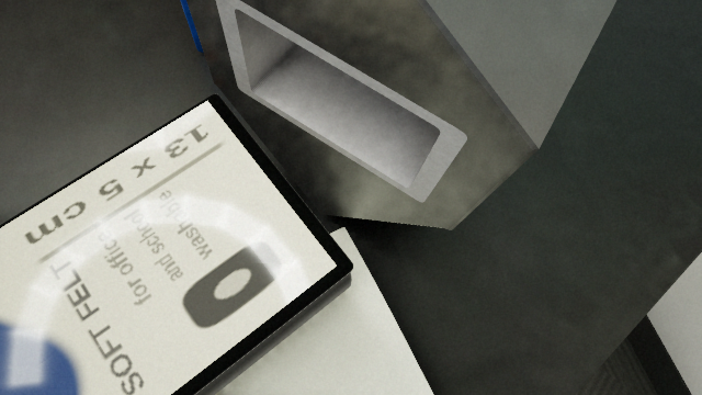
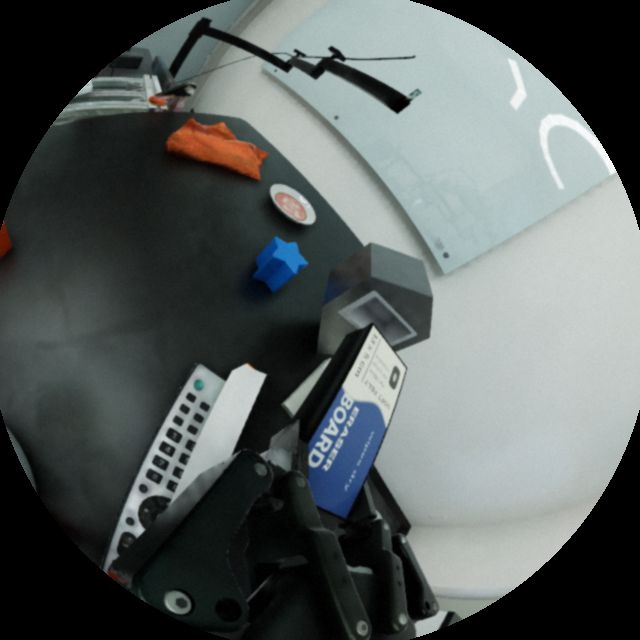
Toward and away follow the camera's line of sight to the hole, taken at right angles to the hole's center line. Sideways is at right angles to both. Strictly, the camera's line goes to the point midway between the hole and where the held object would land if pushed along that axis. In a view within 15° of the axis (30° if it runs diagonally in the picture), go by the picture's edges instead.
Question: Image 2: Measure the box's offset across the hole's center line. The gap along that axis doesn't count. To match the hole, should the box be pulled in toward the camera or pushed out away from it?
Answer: Pulled in
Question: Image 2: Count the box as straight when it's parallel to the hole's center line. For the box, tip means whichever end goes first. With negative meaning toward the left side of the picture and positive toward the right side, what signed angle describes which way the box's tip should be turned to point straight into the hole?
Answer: -15°
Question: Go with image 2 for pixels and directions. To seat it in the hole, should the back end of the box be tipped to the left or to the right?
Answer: right
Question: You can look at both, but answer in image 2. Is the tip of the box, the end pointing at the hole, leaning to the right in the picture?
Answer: Yes
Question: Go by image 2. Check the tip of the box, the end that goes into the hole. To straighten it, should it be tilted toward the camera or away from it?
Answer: Toward the camera
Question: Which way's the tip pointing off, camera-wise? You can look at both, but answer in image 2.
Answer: Away from the camera.
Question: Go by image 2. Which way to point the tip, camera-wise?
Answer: Toward the camera.
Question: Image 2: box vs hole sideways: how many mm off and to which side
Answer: 2 mm, left
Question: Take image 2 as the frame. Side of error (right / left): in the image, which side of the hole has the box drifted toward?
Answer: Left
